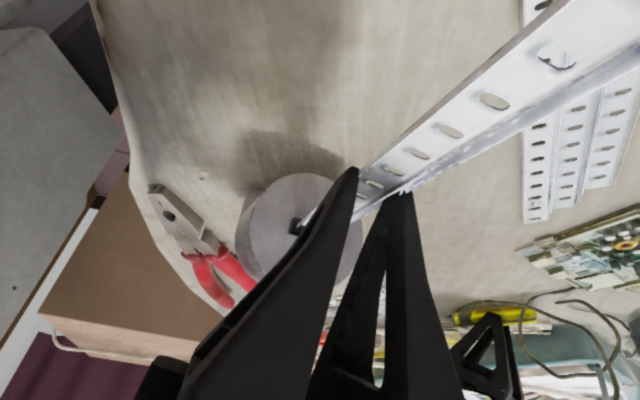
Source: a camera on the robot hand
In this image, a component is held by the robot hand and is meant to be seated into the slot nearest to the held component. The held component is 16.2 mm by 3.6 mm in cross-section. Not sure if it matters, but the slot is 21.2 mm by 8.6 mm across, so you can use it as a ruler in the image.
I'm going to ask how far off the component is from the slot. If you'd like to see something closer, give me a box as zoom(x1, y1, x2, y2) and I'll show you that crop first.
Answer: zoom(250, 190, 350, 290)
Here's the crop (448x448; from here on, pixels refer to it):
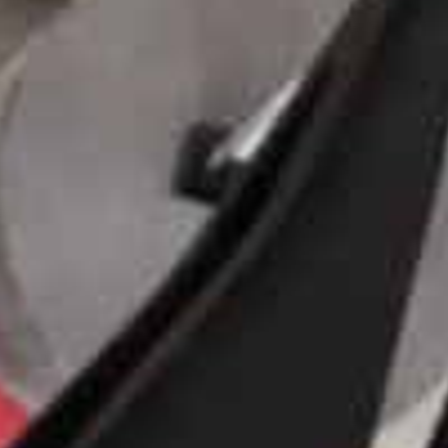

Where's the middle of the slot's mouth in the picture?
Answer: (268, 184)

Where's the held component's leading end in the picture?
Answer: (271, 182)

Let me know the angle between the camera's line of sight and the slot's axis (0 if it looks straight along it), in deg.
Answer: 20

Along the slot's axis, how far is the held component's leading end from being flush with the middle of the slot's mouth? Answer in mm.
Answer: 1 mm

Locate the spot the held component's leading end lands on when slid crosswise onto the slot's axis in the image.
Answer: (270, 184)

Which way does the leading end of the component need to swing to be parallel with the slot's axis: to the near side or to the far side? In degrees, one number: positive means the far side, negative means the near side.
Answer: -2

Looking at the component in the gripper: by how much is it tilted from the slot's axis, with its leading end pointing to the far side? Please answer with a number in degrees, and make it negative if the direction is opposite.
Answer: 2

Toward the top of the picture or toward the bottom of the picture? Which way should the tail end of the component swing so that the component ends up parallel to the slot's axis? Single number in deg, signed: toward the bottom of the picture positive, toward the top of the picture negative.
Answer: 5
